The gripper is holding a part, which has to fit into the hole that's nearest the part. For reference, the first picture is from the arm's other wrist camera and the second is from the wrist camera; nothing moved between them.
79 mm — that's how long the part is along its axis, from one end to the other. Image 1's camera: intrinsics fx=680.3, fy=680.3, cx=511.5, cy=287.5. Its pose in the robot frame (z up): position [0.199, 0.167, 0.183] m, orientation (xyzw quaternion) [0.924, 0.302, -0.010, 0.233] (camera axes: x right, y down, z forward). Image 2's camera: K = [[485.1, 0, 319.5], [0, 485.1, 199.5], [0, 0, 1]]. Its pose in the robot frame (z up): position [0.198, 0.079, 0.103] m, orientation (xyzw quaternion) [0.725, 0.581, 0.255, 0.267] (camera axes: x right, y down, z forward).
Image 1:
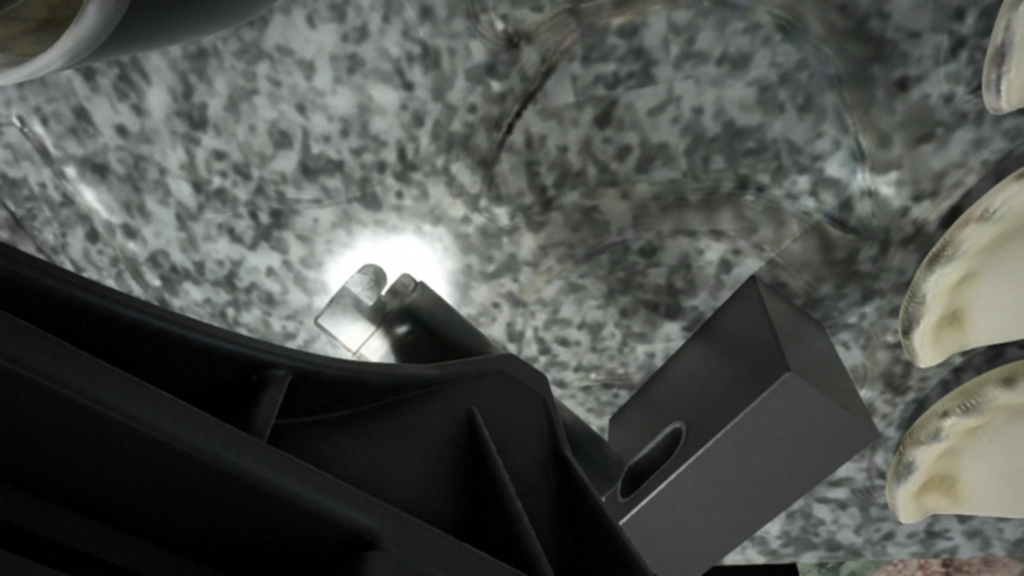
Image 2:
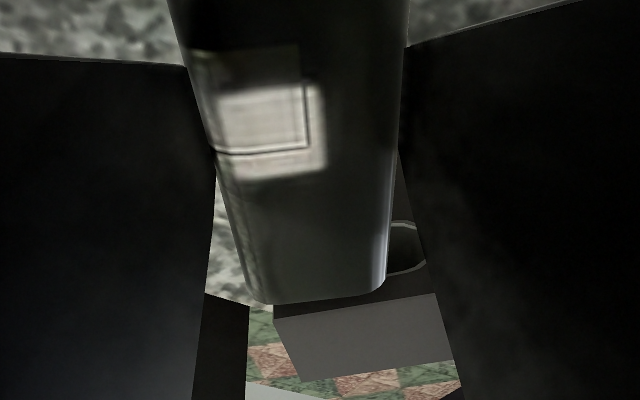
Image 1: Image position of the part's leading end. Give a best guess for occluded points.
(594, 491)
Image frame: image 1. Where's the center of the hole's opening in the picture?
(650, 460)
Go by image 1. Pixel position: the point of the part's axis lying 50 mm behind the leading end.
(441, 364)
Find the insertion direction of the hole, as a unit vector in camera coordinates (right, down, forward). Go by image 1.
[0.82, 0.56, 0.12]
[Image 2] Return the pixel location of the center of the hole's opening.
(366, 251)
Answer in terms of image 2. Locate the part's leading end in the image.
(317, 275)
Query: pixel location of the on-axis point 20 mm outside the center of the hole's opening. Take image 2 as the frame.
(352, 180)
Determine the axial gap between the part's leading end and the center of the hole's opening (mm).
10.7 mm
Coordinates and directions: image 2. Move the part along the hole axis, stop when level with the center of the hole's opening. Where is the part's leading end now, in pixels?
(328, 308)
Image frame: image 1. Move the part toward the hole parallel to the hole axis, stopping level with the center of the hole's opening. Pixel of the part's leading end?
(628, 513)
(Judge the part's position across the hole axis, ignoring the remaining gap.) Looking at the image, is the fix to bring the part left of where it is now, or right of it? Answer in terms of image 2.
The fix is to bring it right.
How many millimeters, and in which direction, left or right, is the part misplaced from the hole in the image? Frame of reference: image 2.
10.2 mm, left
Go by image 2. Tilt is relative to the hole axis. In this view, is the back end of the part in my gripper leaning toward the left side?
No
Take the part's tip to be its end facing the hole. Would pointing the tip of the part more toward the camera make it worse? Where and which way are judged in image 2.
No
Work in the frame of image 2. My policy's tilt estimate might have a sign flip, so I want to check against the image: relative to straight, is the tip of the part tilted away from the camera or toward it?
The tip is tilted away from the camera.
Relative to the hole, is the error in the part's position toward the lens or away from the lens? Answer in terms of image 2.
Toward the lens
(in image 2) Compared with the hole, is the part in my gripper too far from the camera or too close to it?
It's too close to the camera.
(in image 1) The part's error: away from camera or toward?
Toward the camera.
